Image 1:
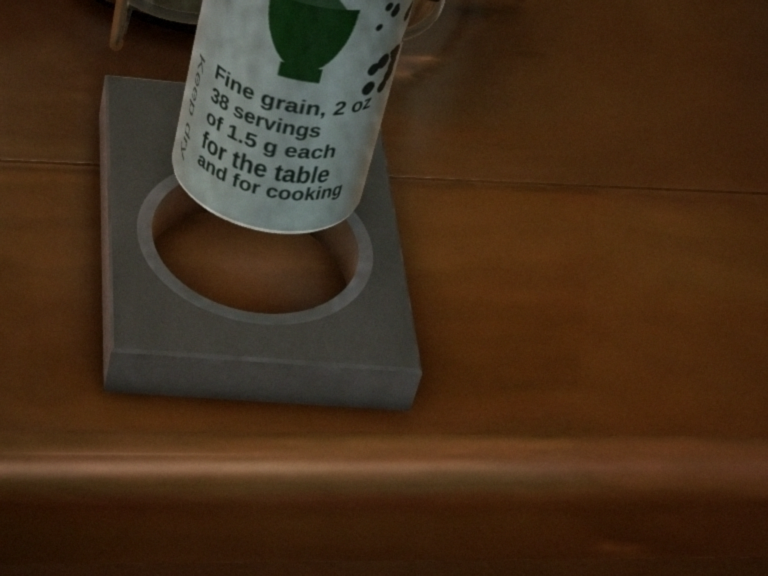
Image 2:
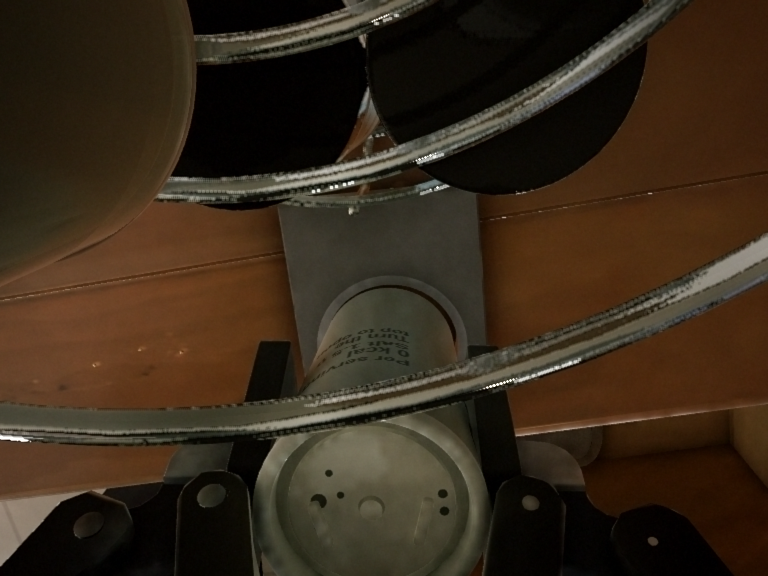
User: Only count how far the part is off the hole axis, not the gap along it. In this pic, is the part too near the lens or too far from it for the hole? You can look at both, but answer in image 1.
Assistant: Too far

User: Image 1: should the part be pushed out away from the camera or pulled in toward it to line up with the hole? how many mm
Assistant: pulled in toward the camera, 5.0 mm

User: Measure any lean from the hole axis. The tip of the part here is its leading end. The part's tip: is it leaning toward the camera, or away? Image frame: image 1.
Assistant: toward

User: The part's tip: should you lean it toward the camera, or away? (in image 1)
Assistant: away

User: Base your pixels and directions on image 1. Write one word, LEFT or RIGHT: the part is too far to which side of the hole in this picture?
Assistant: LEFT

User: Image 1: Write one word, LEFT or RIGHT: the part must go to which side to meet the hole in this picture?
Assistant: RIGHT

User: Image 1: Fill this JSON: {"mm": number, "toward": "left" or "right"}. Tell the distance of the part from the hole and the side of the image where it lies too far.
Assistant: {"mm": 0.9, "toward": "left"}
